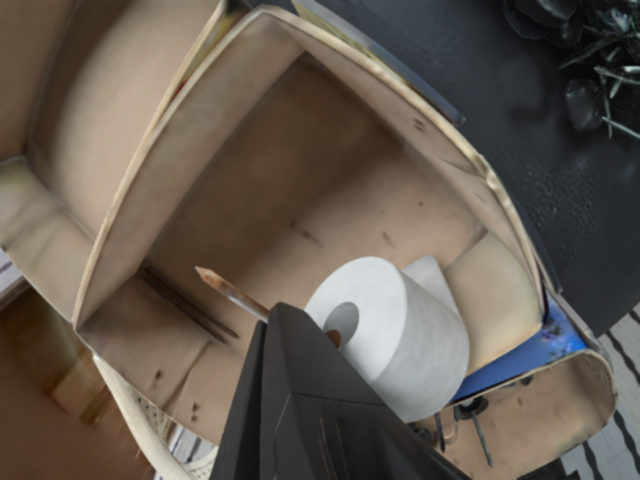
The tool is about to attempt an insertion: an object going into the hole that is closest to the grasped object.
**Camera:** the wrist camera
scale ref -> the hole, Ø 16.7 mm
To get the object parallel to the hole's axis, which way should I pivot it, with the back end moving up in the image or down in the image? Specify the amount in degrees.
6.2° down

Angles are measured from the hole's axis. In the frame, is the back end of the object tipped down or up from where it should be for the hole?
up

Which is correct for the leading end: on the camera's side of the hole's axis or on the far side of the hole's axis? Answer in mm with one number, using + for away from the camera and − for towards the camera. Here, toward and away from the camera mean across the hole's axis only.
-4

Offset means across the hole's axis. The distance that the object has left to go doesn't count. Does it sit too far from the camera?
No.

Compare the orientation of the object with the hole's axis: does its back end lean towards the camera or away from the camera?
Away

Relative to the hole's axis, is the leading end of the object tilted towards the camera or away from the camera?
Towards

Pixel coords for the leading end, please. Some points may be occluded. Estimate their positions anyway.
(327, 353)

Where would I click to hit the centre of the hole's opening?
(339, 325)

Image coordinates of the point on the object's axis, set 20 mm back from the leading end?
(271, 319)

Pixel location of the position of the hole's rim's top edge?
(350, 301)

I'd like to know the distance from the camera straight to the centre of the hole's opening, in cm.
9.9 cm

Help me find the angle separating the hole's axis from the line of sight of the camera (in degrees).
53.2

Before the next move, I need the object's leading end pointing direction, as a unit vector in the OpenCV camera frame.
[0.77, 0.59, 0.24]

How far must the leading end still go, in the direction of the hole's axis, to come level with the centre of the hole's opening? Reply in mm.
3 mm

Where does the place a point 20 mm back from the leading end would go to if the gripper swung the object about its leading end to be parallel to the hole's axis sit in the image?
(271, 329)

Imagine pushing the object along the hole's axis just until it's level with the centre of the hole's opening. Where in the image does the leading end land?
(334, 356)
